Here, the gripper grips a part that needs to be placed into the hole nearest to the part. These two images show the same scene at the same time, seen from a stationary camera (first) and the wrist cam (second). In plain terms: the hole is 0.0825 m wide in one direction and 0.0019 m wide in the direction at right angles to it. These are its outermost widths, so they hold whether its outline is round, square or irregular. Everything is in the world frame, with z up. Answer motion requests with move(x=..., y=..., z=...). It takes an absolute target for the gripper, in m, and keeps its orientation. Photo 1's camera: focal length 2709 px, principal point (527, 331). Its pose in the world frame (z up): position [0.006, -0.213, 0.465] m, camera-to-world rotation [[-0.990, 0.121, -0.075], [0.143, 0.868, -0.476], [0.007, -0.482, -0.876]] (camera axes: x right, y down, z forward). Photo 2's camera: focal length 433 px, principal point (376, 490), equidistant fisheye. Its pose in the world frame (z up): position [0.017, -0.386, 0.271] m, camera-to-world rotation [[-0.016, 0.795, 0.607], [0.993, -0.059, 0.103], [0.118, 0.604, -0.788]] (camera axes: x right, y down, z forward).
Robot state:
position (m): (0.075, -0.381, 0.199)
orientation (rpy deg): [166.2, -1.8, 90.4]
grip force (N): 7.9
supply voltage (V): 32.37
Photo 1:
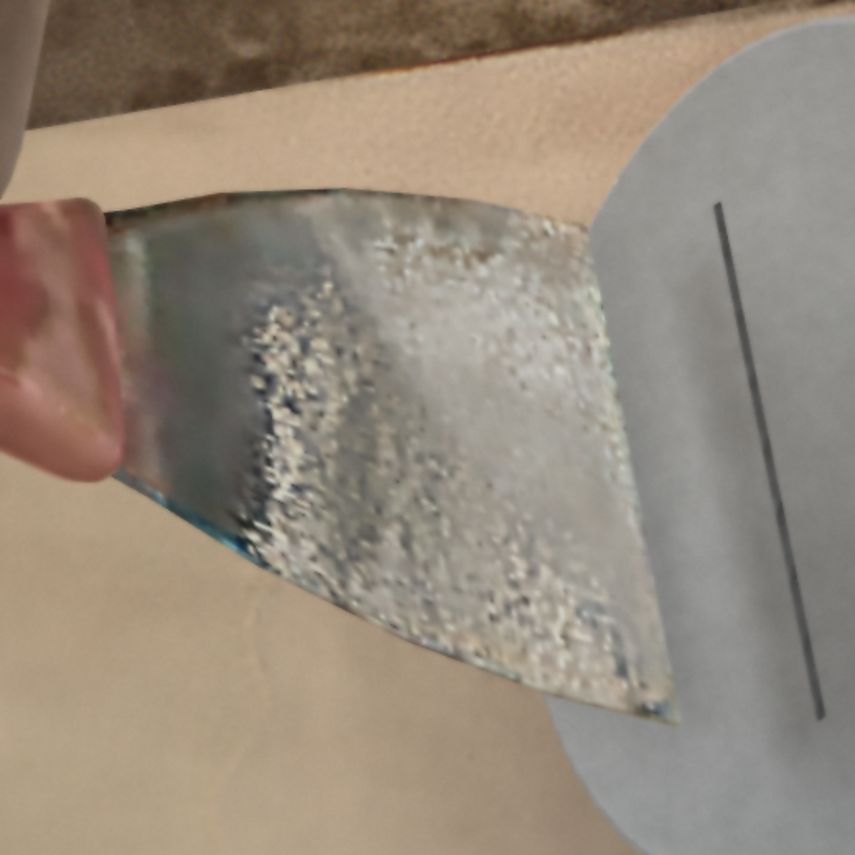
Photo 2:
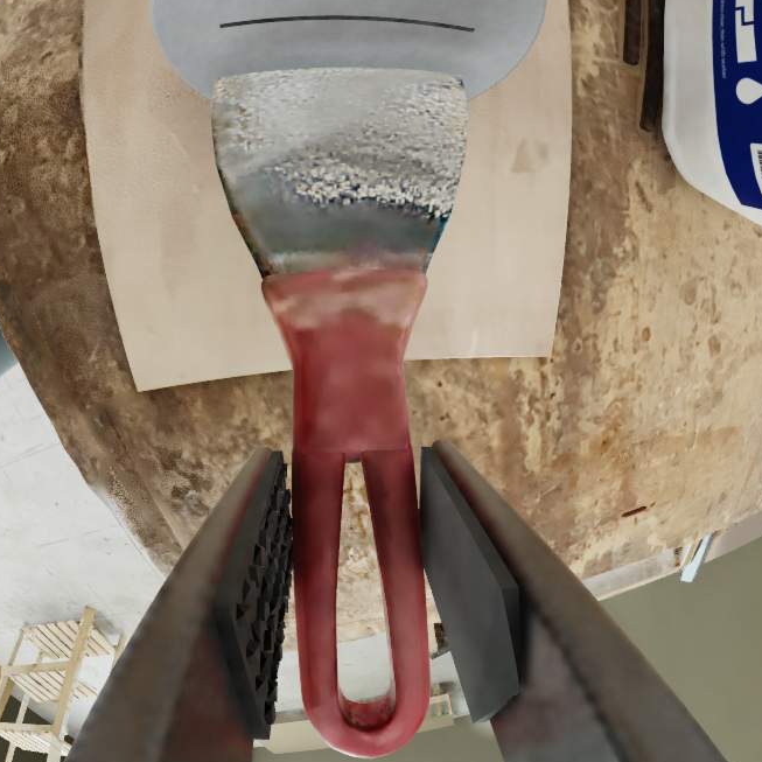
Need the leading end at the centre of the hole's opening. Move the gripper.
move(x=0.056, y=-0.378, z=0.203)
